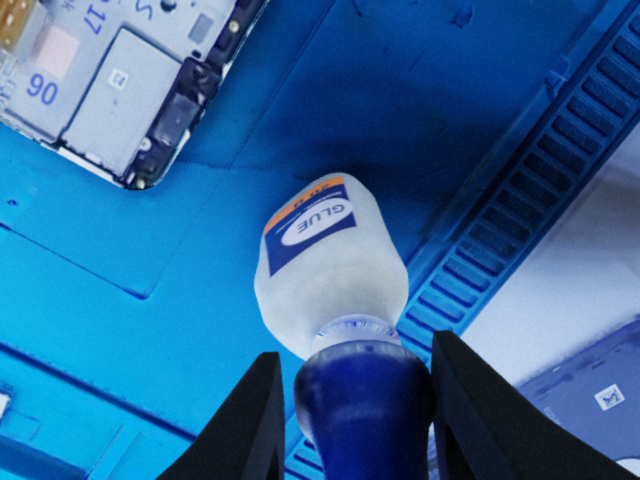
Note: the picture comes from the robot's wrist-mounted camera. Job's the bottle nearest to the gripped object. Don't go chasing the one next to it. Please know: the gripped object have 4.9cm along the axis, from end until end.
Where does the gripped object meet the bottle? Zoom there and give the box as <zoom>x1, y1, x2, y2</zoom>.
<zoom>220, 110, 590, 480</zoom>
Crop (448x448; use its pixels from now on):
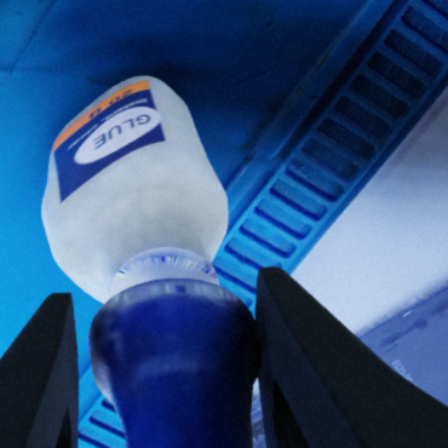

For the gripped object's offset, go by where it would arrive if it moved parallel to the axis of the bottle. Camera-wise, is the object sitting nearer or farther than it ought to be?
nearer

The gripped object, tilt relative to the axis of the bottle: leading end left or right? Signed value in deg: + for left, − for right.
-2

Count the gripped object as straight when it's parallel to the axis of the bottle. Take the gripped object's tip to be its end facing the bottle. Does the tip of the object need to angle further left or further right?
Further left

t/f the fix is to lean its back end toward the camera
true

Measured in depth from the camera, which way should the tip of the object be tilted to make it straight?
Away from the camera

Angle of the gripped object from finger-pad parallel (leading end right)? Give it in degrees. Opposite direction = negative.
-3
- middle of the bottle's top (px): (164, 293)
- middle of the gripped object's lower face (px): (171, 334)
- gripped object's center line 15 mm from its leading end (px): (185, 424)
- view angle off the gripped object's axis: 46°
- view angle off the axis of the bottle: 32°
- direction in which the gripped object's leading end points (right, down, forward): [-0.06, -0.55, 0.83]
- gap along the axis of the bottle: 21 mm
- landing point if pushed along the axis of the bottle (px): (156, 256)
